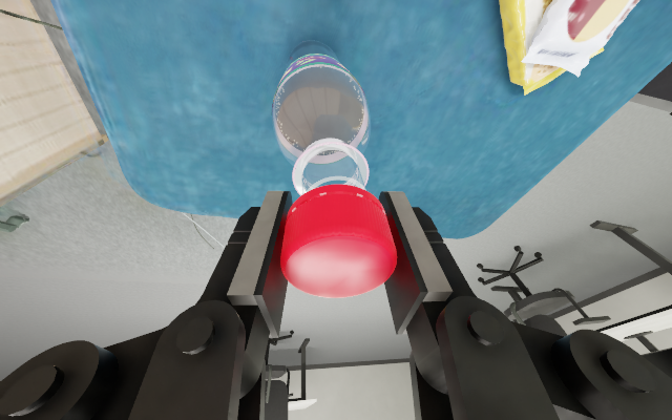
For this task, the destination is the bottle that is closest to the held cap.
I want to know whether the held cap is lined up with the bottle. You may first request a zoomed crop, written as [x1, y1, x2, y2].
[220, 140, 400, 320]
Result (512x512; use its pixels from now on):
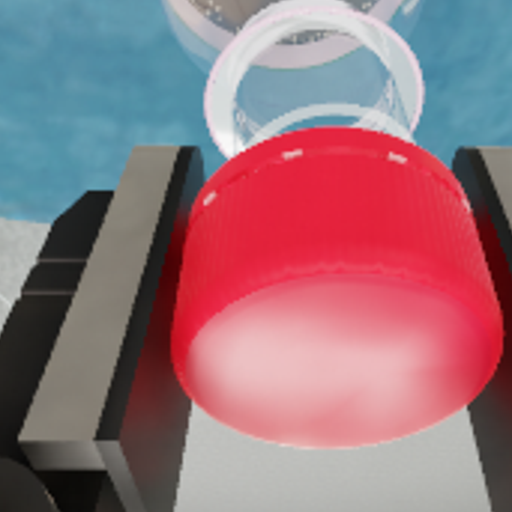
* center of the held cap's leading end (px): (330, 241)
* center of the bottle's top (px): (328, 181)
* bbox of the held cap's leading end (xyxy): [188, 126, 470, 327]
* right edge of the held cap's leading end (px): (470, 225)
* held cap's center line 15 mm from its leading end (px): (338, 357)
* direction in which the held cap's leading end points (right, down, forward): [-0.05, -0.65, 0.76]
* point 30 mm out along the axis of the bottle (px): (363, 387)
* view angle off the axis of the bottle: 42 degrees

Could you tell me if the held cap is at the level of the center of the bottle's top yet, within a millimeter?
no
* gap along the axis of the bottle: 14.5 mm
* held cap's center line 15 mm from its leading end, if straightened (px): (349, 361)
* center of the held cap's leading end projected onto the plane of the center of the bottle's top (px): (317, 158)

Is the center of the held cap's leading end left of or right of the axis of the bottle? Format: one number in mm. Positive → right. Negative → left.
-0.9

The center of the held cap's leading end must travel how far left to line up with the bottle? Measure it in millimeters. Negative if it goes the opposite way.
-0.9

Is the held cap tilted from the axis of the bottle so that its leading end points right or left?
right

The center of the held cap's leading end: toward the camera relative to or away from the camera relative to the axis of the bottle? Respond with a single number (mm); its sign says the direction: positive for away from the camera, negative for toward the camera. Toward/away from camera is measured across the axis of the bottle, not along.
-4.2

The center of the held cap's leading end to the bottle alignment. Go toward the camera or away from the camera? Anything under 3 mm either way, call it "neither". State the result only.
away

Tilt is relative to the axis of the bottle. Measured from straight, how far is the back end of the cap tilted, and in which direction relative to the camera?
3°, toward the camera

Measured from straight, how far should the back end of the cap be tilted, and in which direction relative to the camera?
3°, away from the camera
